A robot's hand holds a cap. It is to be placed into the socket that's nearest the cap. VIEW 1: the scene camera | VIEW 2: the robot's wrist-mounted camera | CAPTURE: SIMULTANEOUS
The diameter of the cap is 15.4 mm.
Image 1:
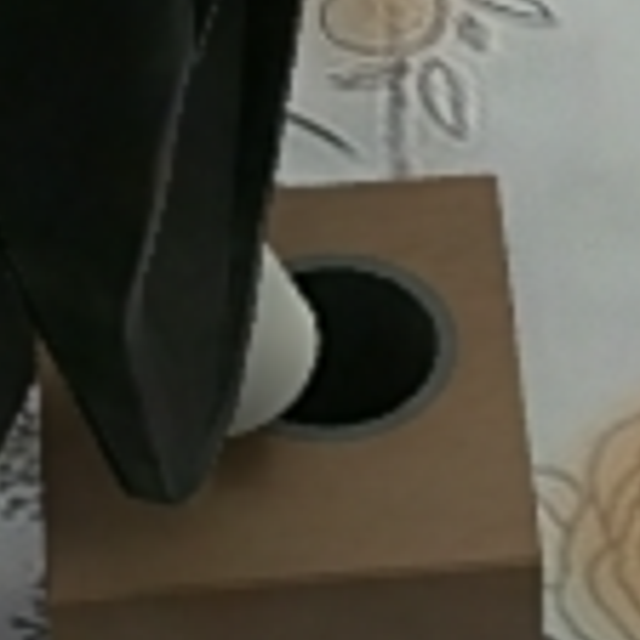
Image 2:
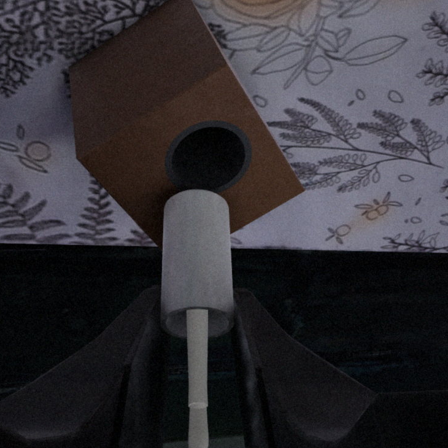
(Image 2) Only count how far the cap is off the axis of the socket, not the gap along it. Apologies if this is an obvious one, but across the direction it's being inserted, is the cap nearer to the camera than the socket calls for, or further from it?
further

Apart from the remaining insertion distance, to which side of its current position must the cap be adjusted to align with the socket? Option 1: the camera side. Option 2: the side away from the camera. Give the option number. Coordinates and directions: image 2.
1

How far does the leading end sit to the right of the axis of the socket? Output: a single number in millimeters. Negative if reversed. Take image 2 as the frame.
-6.6

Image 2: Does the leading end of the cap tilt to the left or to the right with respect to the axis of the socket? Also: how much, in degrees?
14.5° right

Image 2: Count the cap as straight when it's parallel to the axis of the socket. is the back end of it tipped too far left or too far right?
left

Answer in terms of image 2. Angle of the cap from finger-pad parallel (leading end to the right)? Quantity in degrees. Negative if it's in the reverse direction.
0.1

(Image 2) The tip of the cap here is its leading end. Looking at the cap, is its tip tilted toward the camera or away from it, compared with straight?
toward
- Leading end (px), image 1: (230, 360)
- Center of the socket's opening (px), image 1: (331, 346)
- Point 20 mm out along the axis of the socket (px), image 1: (320, 188)
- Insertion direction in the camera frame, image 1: [-0.08, 0.63, 0.78]
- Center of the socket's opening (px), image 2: (208, 159)
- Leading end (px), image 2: (196, 207)
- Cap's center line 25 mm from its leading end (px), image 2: (197, 300)
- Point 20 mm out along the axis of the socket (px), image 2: (228, 210)
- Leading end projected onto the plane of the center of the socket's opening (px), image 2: (191, 192)
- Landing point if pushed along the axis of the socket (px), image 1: (235, 406)
